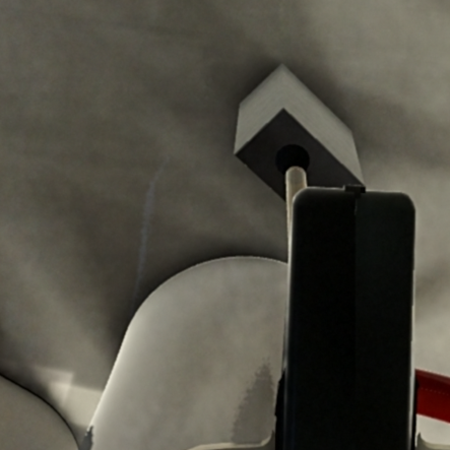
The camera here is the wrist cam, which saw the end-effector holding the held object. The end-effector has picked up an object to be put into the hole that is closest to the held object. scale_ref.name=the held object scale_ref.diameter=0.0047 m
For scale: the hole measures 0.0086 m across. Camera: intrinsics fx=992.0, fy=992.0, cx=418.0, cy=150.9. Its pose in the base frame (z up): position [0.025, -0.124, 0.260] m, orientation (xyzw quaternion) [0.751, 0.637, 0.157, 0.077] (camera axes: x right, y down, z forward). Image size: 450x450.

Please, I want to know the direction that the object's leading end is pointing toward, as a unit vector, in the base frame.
[-0.01, 0.00, -1.00]
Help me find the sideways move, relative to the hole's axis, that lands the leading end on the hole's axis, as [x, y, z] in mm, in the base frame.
[-1.9, -0.3, 0.0]
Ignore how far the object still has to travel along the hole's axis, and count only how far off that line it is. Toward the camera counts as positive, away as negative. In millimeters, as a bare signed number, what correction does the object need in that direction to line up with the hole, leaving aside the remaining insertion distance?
1.9
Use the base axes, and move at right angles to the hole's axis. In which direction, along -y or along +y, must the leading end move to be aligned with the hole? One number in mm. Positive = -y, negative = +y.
0.3
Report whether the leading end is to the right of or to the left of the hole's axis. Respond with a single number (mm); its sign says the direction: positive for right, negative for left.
0.6
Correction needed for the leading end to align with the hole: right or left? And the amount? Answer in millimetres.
Left, 0.6 mm
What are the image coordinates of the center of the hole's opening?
[292, 160]
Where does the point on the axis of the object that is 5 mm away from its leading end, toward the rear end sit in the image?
[296, 181]
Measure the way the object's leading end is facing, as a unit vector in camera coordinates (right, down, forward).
[-0.14, -0.33, 0.94]
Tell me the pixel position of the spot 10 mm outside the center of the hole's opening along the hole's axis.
[293, 174]
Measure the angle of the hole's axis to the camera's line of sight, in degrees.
19 degrees
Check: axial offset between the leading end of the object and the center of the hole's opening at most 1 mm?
No
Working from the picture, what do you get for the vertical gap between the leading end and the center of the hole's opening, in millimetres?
5.1 mm
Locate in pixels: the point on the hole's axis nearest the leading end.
[292, 167]
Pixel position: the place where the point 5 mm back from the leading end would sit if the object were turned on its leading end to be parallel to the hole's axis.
[296, 181]
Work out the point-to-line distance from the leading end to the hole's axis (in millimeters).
2.0 mm
